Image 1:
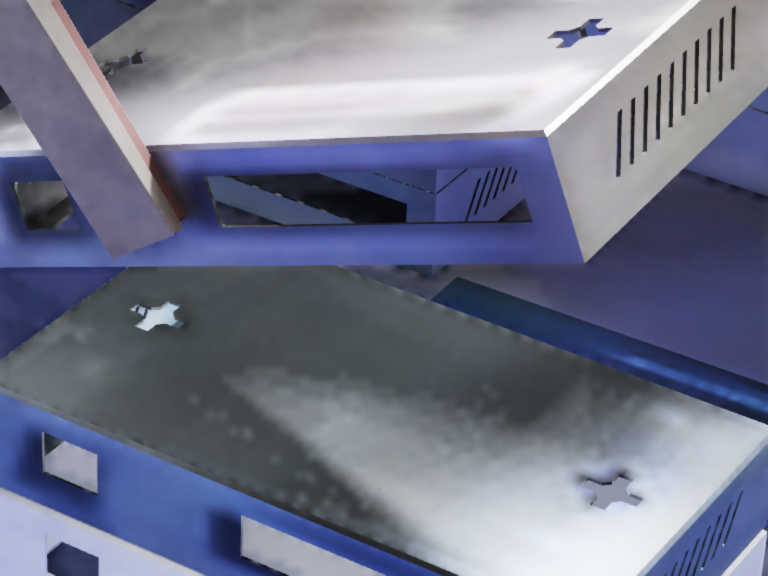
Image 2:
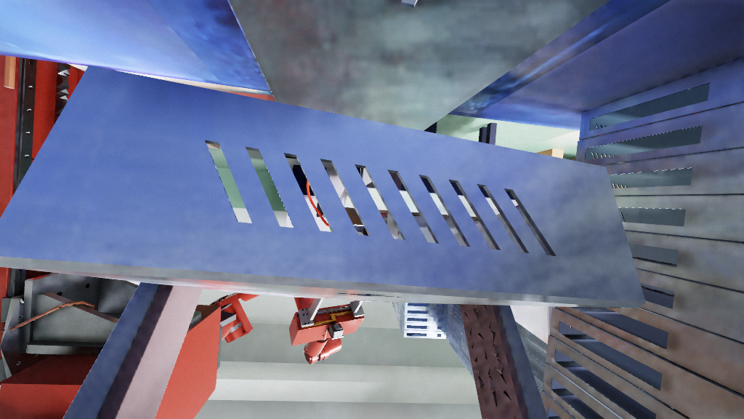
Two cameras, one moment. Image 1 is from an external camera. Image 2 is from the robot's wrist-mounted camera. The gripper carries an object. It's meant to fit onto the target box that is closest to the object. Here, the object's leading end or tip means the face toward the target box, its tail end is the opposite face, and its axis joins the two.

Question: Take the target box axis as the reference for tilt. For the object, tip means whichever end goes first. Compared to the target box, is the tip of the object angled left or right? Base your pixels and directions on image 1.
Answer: Right.
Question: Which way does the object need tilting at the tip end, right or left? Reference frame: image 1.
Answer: Left
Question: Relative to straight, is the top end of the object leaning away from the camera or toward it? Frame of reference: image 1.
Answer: It leans 9 degrees away from the camera.
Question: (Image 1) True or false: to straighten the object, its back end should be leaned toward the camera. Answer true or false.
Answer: true
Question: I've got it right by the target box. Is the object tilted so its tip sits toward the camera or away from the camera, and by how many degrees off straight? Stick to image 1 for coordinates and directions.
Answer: Tip toward the camera, 9°
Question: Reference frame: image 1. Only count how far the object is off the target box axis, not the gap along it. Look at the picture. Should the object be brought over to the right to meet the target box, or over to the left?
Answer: right
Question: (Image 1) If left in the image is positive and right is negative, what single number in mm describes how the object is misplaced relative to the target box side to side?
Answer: +2.6 mm
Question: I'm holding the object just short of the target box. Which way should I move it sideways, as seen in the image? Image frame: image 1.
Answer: Right.
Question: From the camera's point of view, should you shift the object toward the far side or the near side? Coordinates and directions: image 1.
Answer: The far side
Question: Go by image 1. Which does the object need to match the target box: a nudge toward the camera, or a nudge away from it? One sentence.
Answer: It needs a nudge away from the camera.
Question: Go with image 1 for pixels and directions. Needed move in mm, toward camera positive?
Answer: -6.1 mm
